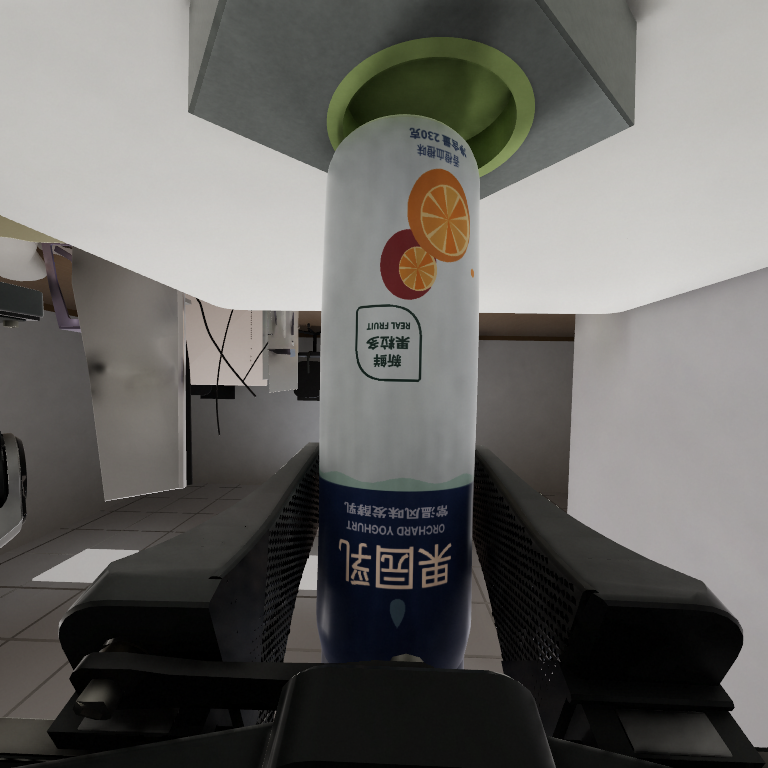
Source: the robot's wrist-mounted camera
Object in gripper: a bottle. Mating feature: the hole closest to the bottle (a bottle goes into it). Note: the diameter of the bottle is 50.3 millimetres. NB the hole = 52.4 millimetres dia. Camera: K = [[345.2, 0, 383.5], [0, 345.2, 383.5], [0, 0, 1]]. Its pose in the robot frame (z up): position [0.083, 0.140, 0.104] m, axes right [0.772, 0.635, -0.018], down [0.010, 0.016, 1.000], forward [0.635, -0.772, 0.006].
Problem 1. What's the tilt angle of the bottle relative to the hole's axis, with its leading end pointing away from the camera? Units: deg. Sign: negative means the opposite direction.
5
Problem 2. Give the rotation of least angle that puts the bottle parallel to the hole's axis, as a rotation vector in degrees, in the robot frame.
[3, 3, 0]
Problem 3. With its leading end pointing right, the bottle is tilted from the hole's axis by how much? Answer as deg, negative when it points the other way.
0
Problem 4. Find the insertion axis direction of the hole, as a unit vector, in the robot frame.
[0.00, 0.00, -1.00]
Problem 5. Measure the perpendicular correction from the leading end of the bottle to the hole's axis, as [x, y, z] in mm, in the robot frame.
[0.0, 11.1, 0.0]
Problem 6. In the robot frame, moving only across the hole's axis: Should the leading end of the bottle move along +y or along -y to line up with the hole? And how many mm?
11.1 mm +y
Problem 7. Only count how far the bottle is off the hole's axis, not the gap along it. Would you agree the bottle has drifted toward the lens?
No
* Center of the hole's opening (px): (427, 135)
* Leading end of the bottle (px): (402, 164)
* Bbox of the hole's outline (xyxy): [342, 57, 516, 183]
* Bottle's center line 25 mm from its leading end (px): (401, 236)
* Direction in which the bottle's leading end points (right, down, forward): [0.02, -1.00, 0.07]
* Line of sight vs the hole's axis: 55°
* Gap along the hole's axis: 3.7 mm
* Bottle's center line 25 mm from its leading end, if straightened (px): (401, 238)
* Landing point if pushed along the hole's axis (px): (402, 153)
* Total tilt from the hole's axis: 5°
